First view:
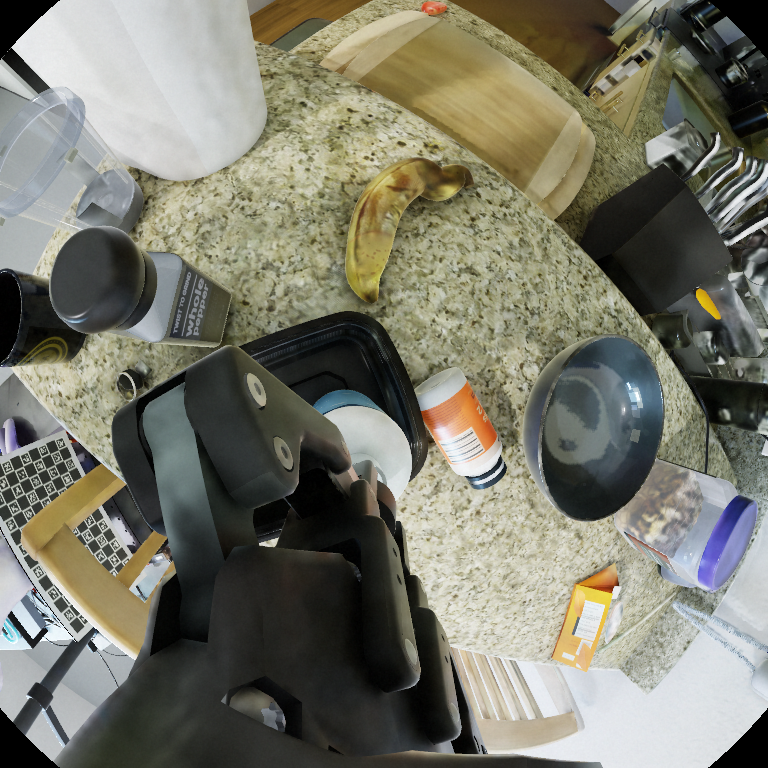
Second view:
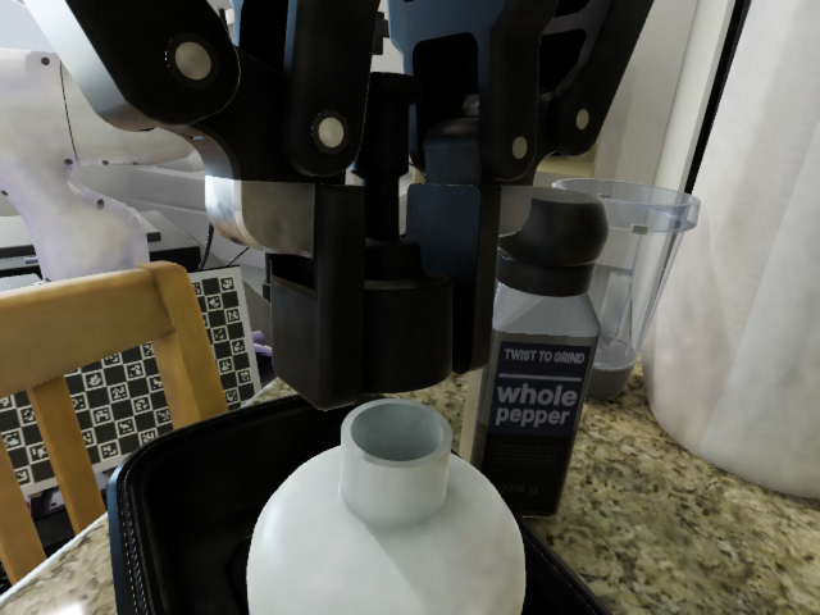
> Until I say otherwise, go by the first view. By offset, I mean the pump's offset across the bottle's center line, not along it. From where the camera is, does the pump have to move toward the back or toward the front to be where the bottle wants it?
front

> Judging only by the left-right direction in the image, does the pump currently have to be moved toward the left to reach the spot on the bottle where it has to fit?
No

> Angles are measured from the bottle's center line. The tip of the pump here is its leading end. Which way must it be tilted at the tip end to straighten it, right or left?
left
